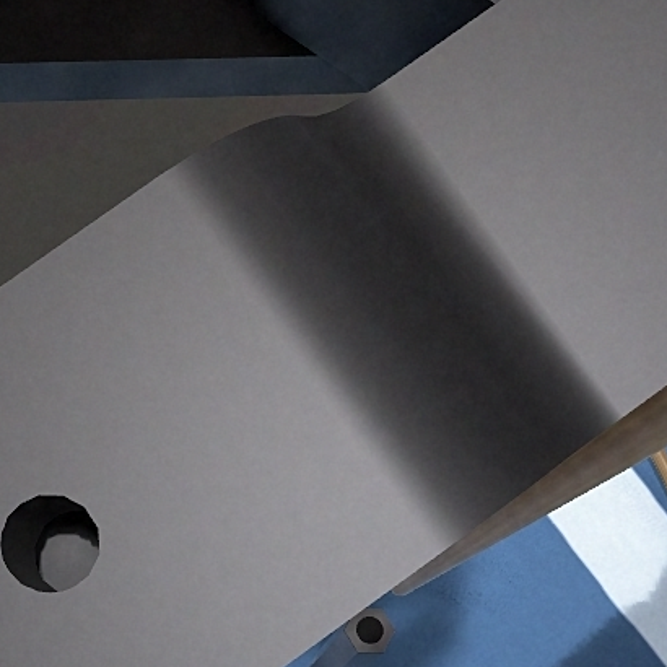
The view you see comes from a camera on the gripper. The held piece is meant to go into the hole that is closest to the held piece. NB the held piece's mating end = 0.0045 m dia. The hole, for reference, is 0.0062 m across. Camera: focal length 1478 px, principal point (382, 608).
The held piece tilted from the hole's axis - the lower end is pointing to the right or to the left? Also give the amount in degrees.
1 deg left
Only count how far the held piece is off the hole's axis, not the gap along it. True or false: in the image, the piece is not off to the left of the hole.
False
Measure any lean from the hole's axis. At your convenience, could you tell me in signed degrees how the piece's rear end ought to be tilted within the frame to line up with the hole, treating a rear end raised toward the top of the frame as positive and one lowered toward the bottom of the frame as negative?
+4°
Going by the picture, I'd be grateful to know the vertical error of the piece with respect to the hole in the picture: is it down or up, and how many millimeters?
Up, 1.7 mm
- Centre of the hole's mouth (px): (369, 630)
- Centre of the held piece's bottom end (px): (397, 588)
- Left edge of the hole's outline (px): (356, 629)
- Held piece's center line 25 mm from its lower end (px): (428, 568)
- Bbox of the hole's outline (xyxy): [356, 616, 383, 643]
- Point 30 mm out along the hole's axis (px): (398, 601)
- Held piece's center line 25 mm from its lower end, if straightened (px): (426, 558)
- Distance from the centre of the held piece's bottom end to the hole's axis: 2.0 mm
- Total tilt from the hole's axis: 4 deg
